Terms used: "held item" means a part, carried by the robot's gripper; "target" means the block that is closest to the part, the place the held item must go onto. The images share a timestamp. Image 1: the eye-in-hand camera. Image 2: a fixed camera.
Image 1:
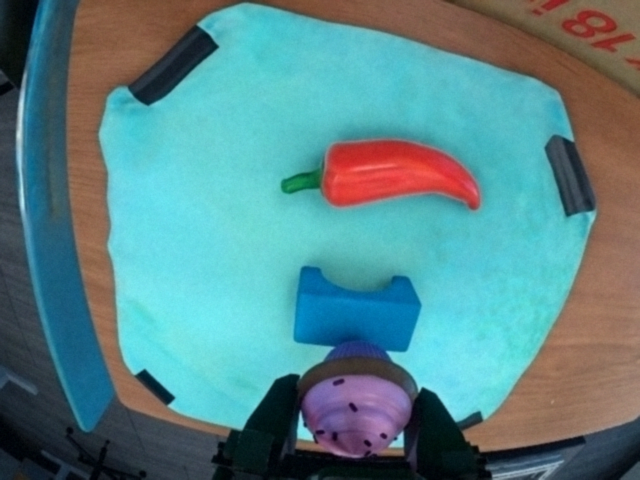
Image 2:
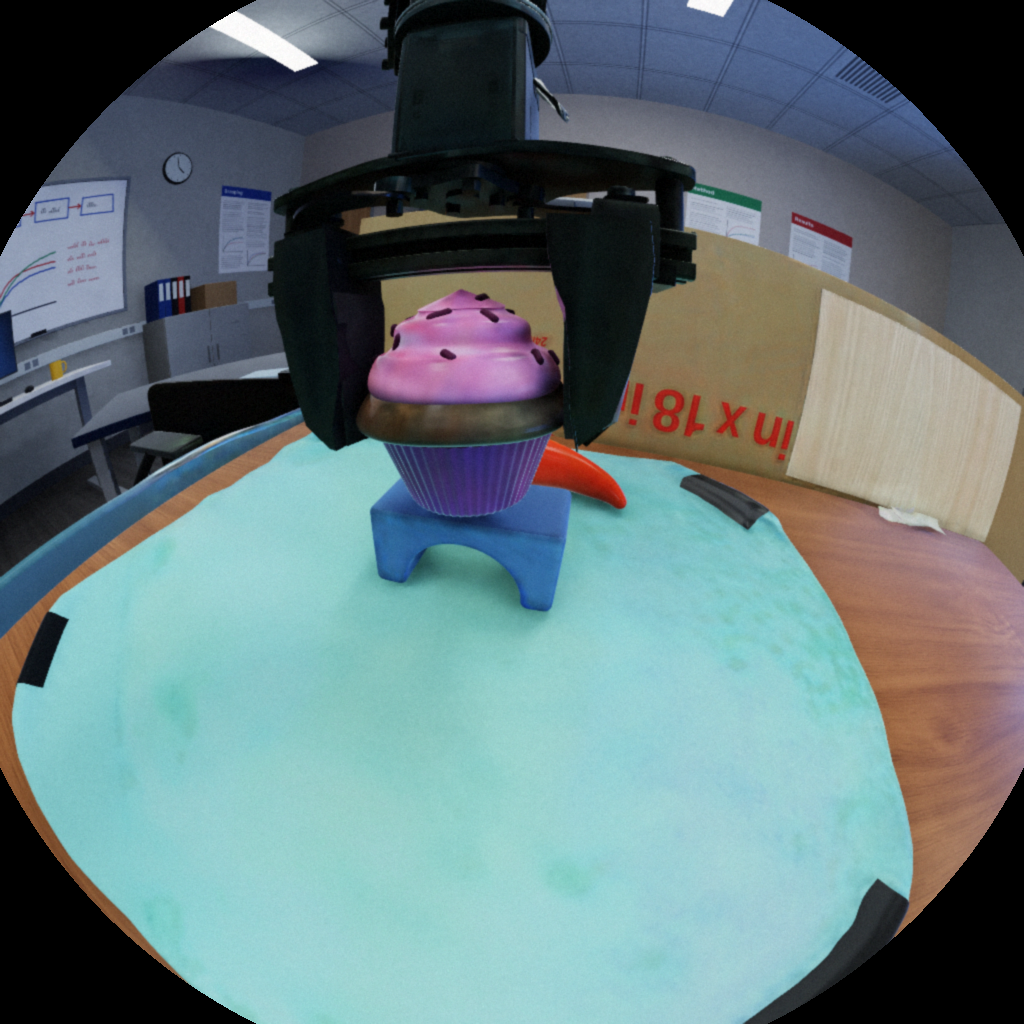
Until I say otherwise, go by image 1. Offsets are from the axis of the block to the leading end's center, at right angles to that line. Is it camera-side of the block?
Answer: No.

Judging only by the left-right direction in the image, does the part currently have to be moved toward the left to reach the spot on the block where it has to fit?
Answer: No

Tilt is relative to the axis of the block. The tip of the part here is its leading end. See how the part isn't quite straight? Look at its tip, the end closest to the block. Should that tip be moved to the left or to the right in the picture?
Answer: Left

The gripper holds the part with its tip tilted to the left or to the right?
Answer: The tip is tilted to the right.
